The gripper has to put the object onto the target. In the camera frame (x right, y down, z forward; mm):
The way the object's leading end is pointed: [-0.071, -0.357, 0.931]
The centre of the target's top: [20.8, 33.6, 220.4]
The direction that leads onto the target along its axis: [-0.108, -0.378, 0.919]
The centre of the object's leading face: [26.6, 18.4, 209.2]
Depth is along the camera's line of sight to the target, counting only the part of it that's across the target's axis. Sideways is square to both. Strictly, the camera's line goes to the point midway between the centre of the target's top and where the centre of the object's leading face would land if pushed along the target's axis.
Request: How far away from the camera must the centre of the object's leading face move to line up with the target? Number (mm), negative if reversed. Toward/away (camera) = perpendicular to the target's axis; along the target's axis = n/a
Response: 14.9

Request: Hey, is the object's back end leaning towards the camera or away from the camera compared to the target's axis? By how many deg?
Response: towards, 2.1°

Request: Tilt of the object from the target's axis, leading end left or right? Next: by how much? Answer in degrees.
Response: right, 1.4°

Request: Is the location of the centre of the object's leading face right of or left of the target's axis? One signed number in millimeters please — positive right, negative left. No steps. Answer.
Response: 11.9
